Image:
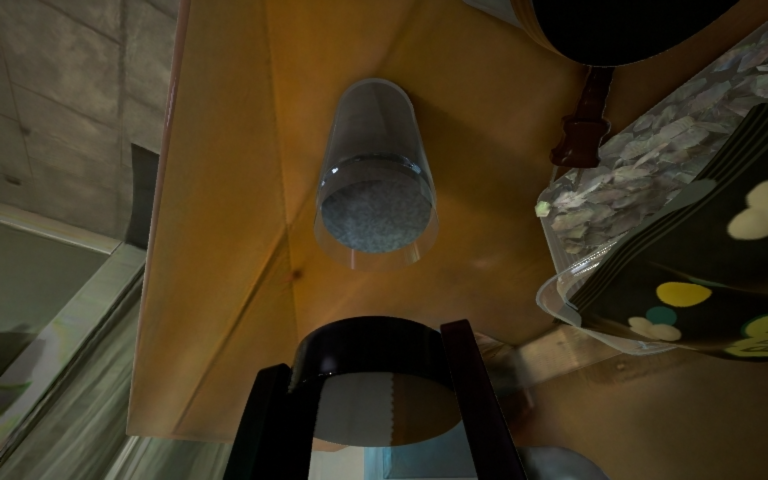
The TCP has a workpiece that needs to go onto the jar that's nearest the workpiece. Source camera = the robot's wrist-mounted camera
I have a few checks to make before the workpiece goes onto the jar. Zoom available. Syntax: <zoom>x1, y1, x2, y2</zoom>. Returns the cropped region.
<zoom>170, 60, 580, 470</zoom>
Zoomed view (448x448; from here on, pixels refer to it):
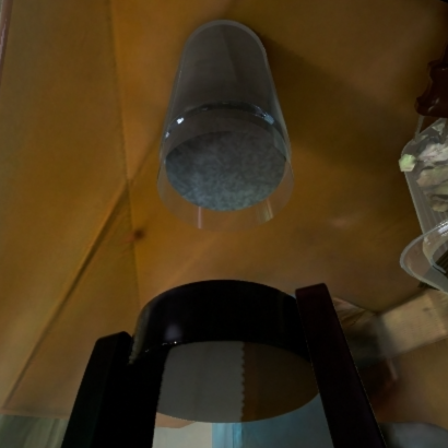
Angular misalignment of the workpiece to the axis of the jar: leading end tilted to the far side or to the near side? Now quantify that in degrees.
far side, 7°
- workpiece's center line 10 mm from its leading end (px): (224, 375)
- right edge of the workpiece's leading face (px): (312, 333)
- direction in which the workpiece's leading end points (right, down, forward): [-0.01, -0.61, 0.79]
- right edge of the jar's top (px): (285, 170)
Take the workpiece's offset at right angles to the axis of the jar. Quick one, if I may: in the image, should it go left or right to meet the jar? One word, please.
right
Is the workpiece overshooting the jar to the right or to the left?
left
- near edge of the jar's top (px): (225, 117)
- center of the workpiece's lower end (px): (224, 333)
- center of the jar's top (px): (225, 170)
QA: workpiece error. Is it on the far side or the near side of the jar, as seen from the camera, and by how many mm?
Far side, 18.9 mm
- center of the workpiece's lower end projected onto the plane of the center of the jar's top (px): (223, 212)
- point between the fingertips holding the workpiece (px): (220, 326)
